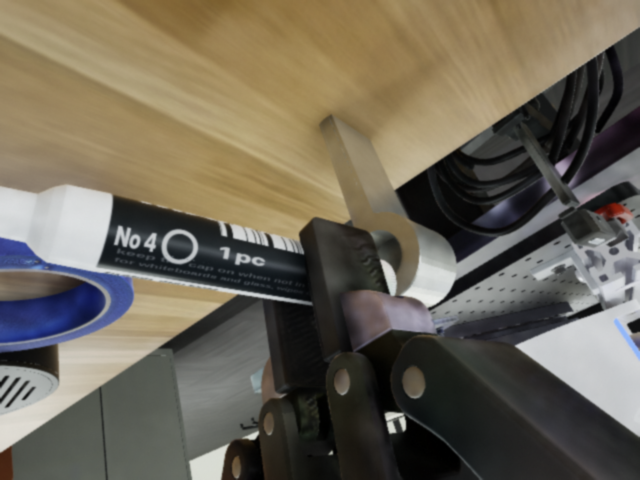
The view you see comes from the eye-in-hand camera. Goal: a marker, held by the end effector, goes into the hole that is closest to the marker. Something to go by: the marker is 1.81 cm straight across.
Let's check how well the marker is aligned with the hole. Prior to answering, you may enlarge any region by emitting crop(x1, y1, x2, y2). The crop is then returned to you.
crop(240, 150, 550, 460)
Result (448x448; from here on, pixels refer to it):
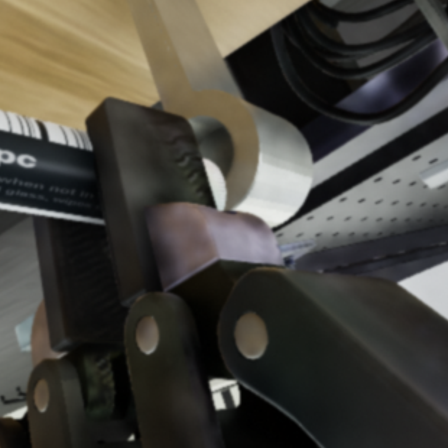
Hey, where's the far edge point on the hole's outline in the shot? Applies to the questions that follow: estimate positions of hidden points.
x=166, y=147
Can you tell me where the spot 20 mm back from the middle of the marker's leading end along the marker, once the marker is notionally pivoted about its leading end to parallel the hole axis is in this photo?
x=143, y=189
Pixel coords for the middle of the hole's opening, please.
x=198, y=154
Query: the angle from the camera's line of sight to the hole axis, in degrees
33
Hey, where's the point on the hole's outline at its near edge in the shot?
x=232, y=161
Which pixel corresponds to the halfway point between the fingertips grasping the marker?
x=105, y=148
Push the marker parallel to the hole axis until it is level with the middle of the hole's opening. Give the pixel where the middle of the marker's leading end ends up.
x=229, y=204
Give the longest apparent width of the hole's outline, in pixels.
79
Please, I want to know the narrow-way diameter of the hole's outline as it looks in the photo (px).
67
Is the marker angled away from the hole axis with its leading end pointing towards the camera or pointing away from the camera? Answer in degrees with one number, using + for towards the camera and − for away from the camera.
16
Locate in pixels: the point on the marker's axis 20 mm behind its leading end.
x=125, y=184
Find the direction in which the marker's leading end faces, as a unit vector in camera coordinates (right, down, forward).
[0.80, 0.21, 0.56]
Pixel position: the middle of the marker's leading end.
x=197, y=199
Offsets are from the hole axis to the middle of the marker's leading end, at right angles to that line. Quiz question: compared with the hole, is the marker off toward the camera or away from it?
Toward it
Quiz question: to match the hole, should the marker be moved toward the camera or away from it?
Away from it
